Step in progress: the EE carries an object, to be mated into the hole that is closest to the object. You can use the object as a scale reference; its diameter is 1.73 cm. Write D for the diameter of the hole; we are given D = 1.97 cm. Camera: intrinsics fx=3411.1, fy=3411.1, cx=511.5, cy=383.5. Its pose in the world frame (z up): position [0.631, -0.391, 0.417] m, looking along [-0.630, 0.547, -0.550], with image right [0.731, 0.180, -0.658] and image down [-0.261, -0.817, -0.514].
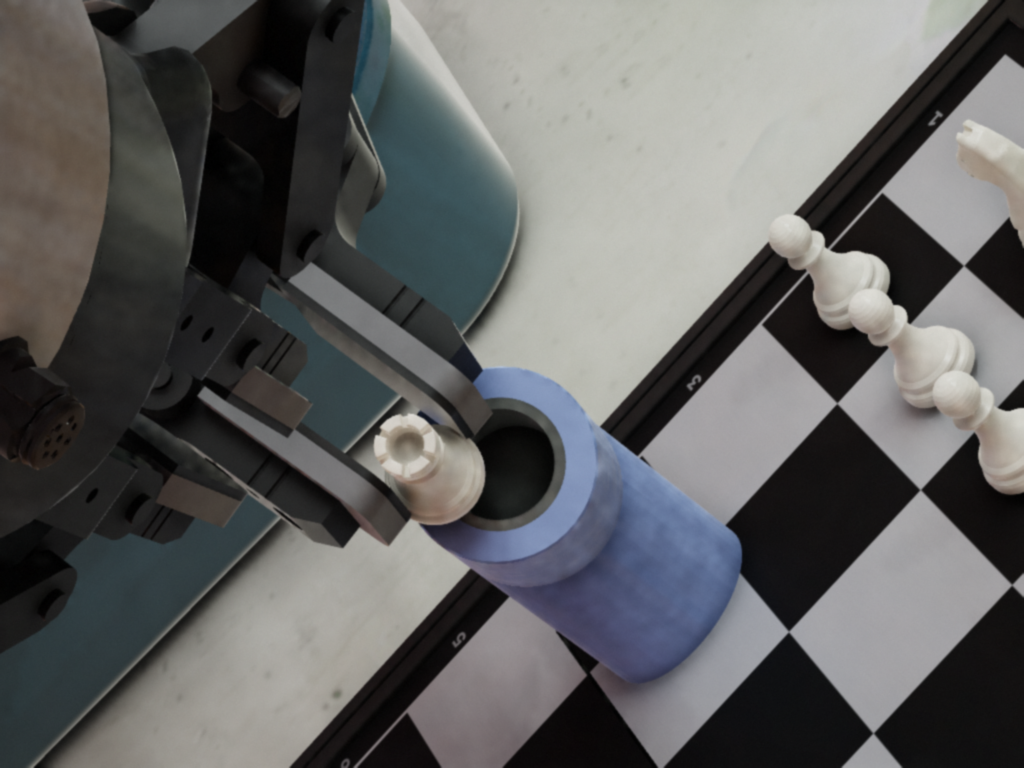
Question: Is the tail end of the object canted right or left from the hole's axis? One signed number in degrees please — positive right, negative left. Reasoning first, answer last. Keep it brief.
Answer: Leading end at x=436, y=476
20 mm back along its center line: x=414, y=454
If it were straight, that would be at x=413, y=457
The difference has a component of 1.2 px right
At about 5.89 px/mm, that's 1.2 / 5.89 = 0.2 mm
Its tail end leans asin(0.2 / 20) = 1° that way, so its leading end points left
Final answer: 1

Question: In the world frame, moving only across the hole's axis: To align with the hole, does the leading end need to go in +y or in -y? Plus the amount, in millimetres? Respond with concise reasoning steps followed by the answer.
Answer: Move right ≈ 9.3 mm, along [0.83, 0.11, -0.54]
Move down in the image ≈ -3.3 mm, along [-0.14, -0.91, -0.40]
y: 9.3 × 0.11 + -3.3 × -0.91 = 4.0 mm
Final answer: 4.0 mm +y

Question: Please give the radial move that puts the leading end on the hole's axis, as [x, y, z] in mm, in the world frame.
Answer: [8.2, 4.1, -3.7]

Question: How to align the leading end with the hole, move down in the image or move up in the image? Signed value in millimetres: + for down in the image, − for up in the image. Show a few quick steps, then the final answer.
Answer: Leading end at x=436, y=476, hole at x=498, y=464
Gap along the axis ≈ 8.8 mm
Pushed straight in, it lands at x=446, y=484
Its miss has a component of 18.8 px down in the image
Scale that way ≈ 5.65 px/mm
Offset = 18.8 / 5.65 = 3.3 mm
Final answer: -3.3

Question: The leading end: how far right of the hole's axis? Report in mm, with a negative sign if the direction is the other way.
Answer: -9.3

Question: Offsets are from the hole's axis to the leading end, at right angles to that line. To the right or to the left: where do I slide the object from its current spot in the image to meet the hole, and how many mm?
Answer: To the right, 9.3 mm

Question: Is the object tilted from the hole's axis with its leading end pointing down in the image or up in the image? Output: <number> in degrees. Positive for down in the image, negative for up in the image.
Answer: 1

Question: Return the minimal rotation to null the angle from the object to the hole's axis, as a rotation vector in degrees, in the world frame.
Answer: [1, 0, -1]

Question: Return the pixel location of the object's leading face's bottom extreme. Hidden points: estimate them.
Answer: x=436, y=525

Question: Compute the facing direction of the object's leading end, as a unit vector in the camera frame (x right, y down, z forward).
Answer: [0.16, 0.21, 0.96]

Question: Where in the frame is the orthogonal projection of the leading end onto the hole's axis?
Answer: x=489, y=455
